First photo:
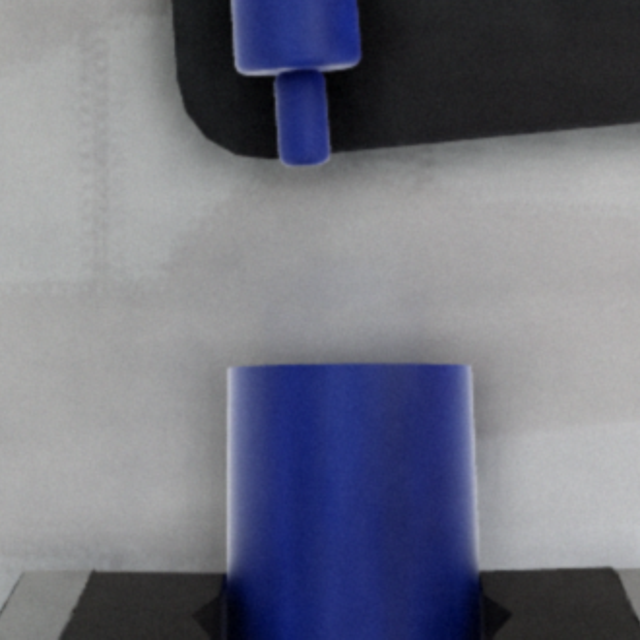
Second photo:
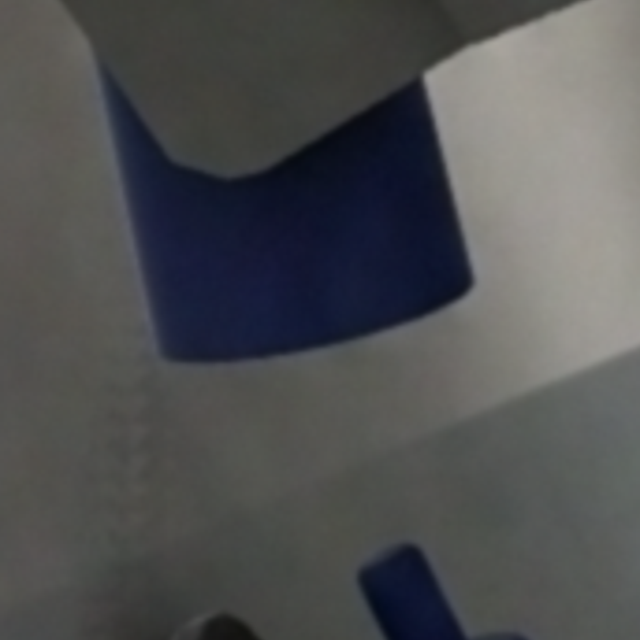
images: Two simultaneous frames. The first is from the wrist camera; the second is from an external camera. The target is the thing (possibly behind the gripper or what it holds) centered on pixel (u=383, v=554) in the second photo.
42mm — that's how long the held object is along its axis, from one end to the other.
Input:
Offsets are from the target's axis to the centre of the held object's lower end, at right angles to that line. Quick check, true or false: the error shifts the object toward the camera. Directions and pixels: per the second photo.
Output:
True
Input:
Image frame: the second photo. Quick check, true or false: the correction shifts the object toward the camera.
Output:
False
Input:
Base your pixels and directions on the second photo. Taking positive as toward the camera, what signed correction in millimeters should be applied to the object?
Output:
-3 mm
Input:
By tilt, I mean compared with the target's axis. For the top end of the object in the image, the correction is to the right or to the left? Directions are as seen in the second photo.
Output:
left
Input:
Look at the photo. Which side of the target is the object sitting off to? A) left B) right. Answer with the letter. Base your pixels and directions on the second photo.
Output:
B
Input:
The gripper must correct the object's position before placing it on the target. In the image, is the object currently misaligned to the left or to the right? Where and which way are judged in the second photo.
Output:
To the right
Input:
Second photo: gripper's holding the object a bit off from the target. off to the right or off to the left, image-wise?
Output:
to the right
